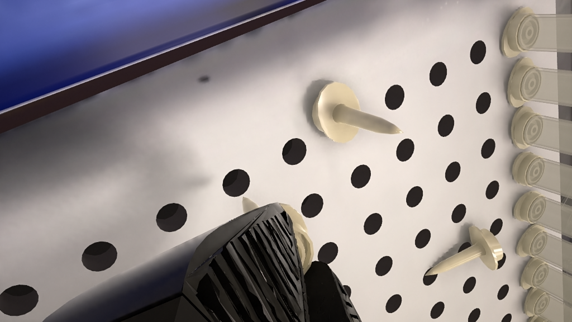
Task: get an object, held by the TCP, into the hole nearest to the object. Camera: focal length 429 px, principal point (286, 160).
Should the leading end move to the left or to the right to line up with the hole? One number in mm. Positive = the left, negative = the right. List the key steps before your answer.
Leading end at (242, 196), hole at (236, 183)
Gap along the axis ≈ 14.6 mm
Pushed straight in, it lands at (226, 182)
Its miss has a component of 9.9 px to the left
Scale that way ≈ 2.76 px/mm
Offset = 9.9 / 2.76 = 3.6 mm
Answer: -3.6

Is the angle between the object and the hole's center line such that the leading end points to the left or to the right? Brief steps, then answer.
Leading end at (242, 196)
10 mm back along its center line: (250, 209)
If it were straight, that would be at (256, 208)
The difference has a component of 5.0 px to the left
At about 3.18 px/mm, that's 5.0 / 3.18 = 1.6 mm
Its rear end leans asin(1.6 / 10) = 9° that way, so its leading end points to the right
Answer: Right

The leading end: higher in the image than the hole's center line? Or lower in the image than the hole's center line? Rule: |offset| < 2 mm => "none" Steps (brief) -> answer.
Leading end at (242, 196), hole at (236, 183)
Gap along the axis ≈ 14.6 mm
Pushed straight in, it lands at (226, 182)
Its miss has a component of 2.5 px toward the top of the picture
Scale that way ≈ 2.72 px/mm
Offset = 2.5 / 2.72 = 0.9 mm
Answer: none

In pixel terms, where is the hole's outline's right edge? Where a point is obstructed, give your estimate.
(250, 180)

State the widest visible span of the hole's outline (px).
30 px

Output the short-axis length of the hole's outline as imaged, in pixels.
25 px

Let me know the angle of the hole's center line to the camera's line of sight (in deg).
29°

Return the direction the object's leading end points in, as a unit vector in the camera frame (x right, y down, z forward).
[-0.32, -0.31, 0.90]

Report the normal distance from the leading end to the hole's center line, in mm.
3.7 mm
